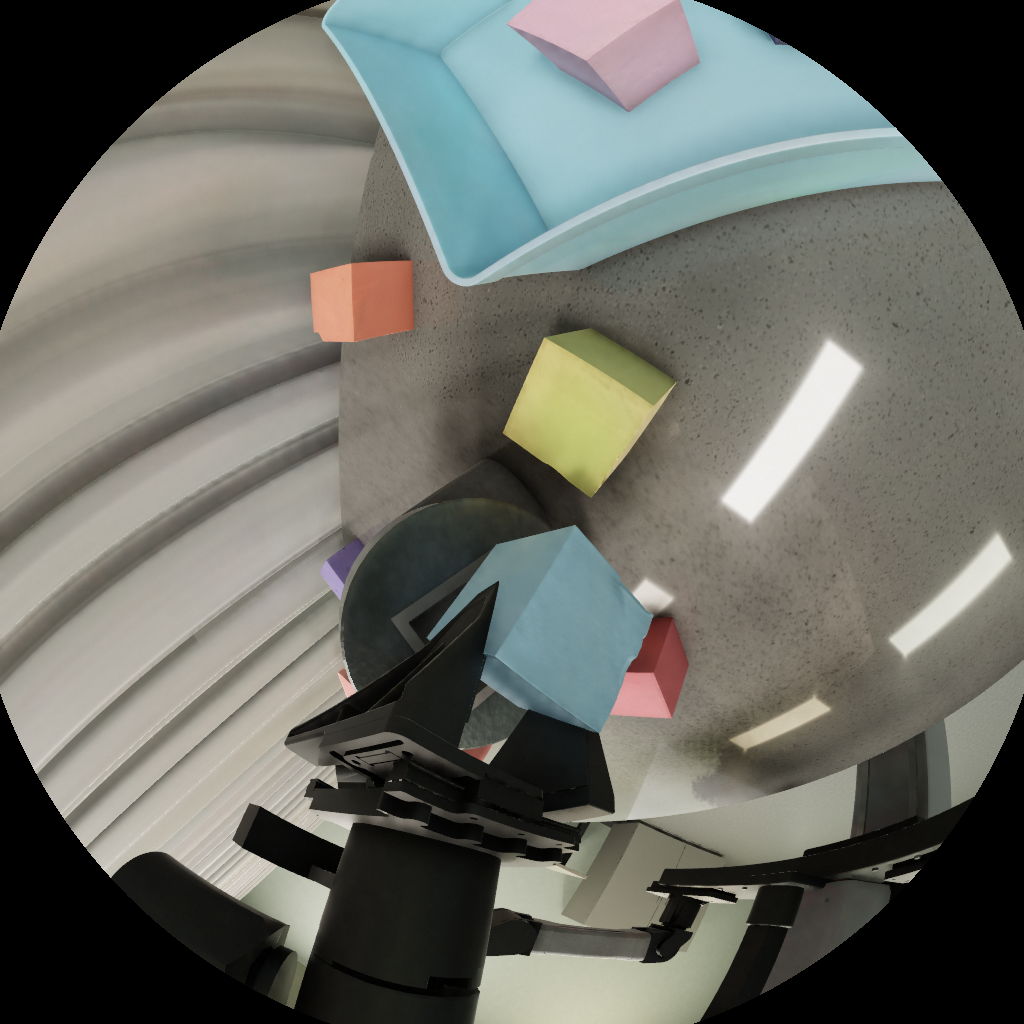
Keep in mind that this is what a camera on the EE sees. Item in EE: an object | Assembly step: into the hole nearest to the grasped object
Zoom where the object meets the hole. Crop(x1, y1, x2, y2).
crop(370, 420, 680, 730)
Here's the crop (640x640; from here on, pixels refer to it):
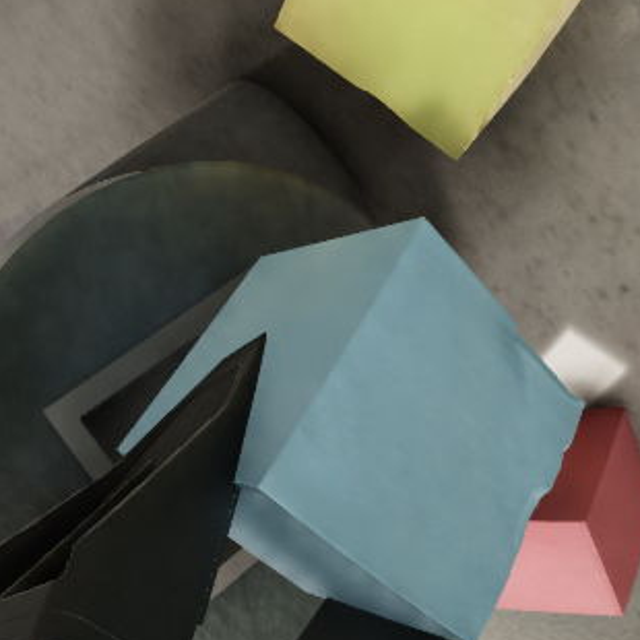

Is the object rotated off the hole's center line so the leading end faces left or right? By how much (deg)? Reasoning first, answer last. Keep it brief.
Leading end at [281, 428]
50 mm back along its center line: [420, 440]
If it were straight, that would be at [397, 486]
The difference has a component of 25.9 px right
At about 4.24 px/mm, that's 25.9 / 4.24 = 6.1 mm
Its rear end leans asin(6.1 / 50) = 7° that way, so its leading end points left
So: 7° left

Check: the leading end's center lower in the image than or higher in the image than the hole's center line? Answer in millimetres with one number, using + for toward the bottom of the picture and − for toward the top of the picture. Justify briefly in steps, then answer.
Leading end at [281, 428], hole at [226, 442]
Gap along the axis ≈ 35.2 mm
Pushed straight in, it lands at [226, 399]
Its miss has a component of 42.8 px toward the top of the picture
Scale that way ≈ 3.3 px/mm
Offset = 42.8 / 3.3 = 13.0 mm
So: -13.0

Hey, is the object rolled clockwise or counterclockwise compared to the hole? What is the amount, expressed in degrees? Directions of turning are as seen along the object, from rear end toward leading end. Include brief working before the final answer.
Across its leading end, its midline runs from [215, 528] to [339, 336]
Matched to the hole, that would run from [196, 508] to [355, 356]
So it's rolled about 14° counterclockwise
So: 14° counterclockwise

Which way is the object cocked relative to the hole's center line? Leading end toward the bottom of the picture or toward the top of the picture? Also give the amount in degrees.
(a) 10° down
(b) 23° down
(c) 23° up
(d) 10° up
a

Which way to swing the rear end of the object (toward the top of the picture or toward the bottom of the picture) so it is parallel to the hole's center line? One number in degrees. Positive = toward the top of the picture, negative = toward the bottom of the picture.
-10

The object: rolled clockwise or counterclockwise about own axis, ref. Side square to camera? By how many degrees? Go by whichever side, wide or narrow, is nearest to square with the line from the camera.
31° clockwise

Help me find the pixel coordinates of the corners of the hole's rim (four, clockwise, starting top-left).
[79, 418], [251, 294], [351, 458], [203, 579]

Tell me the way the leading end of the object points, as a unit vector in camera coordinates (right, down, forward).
[-0.56, 0.20, 0.80]

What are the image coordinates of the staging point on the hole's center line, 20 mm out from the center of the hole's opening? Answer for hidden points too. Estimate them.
[254, 461]
